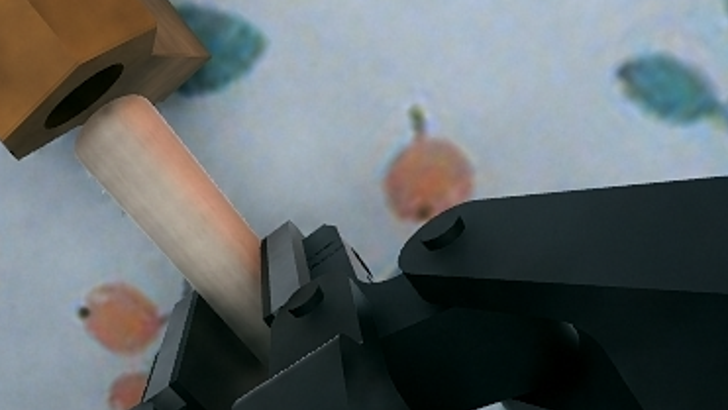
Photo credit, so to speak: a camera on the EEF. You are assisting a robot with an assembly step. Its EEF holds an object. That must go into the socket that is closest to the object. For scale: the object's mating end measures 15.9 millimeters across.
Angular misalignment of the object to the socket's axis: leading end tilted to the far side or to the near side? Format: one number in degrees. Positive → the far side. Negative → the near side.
-7
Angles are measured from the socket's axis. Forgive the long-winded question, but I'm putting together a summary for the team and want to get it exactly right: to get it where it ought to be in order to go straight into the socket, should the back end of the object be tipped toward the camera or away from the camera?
Toward
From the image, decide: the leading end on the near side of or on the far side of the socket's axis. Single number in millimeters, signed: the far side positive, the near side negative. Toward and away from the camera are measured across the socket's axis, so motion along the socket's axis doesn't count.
+1.7
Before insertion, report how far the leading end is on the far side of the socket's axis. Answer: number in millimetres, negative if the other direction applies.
+1.7
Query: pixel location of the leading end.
[97, 111]
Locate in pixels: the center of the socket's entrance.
[84, 96]
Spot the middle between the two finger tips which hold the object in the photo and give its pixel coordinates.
[265, 312]
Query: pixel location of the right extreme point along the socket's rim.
[123, 65]
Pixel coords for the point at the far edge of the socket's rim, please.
[91, 105]
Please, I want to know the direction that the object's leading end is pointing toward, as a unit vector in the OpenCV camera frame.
[-0.61, -0.73, -0.30]
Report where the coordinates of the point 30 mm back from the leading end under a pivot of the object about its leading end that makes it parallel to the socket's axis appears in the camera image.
[210, 246]
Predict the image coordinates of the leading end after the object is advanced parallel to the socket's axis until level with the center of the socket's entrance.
[86, 98]
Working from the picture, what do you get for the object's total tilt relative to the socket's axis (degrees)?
7 degrees
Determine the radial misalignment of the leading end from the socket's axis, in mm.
1.7 mm
